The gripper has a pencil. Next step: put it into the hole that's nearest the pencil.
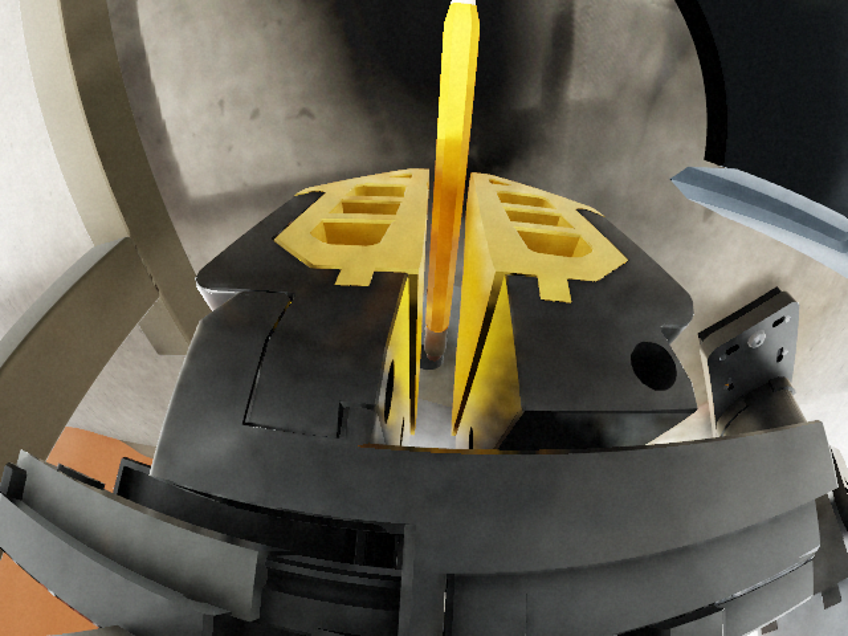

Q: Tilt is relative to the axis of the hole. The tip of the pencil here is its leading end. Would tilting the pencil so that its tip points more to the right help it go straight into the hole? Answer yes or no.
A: no
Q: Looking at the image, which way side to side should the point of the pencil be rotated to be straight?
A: Left
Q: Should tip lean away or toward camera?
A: toward
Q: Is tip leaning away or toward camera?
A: away
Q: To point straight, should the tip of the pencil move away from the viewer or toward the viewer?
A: toward
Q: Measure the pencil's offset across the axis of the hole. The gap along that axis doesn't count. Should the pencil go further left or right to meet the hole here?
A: left
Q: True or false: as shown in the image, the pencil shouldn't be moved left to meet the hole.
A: False
